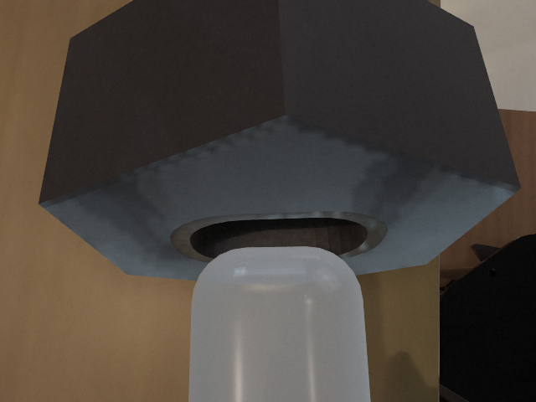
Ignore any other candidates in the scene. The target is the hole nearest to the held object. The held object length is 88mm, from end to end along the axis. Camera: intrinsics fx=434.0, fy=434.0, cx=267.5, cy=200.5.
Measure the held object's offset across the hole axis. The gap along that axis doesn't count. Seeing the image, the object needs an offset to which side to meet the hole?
The right
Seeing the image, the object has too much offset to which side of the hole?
The left
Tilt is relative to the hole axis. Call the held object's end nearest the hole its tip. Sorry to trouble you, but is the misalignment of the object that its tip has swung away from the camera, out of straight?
No
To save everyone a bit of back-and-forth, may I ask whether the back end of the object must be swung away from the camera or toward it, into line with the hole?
Toward
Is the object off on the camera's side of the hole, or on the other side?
the other side
